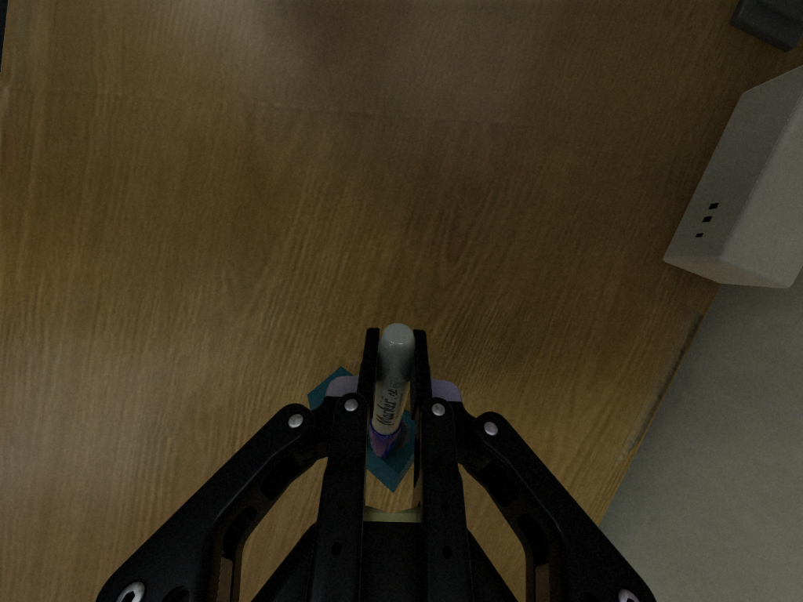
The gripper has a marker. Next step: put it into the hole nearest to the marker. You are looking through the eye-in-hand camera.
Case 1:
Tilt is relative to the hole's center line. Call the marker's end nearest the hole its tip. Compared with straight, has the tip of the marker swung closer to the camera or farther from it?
farther
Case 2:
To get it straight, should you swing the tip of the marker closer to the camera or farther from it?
closer
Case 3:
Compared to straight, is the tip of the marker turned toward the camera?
No
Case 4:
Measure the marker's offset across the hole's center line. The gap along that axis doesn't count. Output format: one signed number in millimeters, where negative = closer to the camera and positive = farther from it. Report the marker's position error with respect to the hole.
-13.5
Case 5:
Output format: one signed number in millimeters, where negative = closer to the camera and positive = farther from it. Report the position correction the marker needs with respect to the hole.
13.5
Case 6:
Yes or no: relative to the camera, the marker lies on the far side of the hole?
No
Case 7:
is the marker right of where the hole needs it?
no
